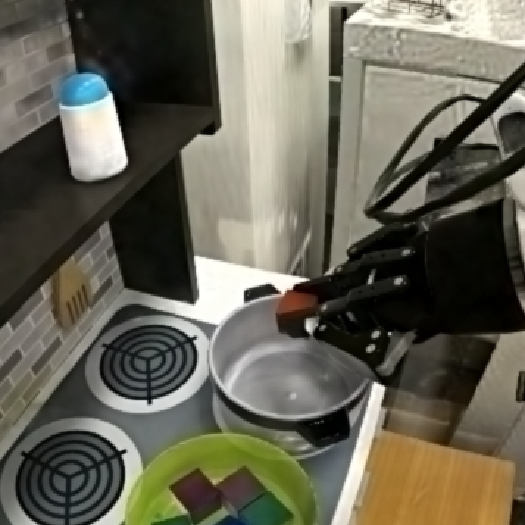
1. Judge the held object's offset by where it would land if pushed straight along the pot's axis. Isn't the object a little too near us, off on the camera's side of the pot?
No
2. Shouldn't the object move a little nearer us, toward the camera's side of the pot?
Yes
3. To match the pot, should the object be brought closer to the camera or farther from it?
Closer
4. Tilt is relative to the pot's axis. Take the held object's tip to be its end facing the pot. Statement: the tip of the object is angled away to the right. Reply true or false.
true
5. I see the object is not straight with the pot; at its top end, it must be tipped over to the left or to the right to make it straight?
It must be tipped to the right.
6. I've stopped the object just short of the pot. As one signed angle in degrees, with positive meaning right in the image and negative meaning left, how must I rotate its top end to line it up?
5.2°
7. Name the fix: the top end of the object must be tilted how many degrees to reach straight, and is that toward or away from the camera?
8.1 degrees away from the camera
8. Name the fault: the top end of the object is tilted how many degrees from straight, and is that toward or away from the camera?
8.1 degrees toward the camera
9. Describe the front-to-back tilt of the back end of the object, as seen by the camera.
Leaning toward the camera
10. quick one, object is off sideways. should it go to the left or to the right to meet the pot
to the left
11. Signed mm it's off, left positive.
-4.8 mm
